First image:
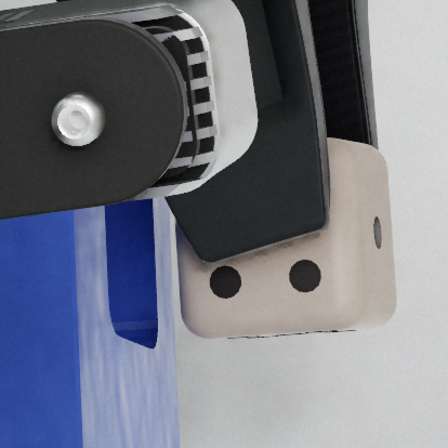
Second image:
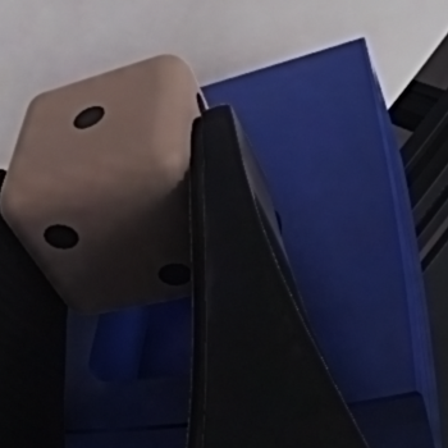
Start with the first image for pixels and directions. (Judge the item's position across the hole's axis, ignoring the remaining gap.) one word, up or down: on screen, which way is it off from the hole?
down
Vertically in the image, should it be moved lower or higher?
Higher
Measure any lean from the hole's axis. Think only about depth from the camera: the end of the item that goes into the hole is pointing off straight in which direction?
Away from the camera
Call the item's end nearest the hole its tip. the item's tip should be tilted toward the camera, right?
yes
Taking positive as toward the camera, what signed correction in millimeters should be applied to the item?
+1 mm
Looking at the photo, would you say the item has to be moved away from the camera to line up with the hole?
No
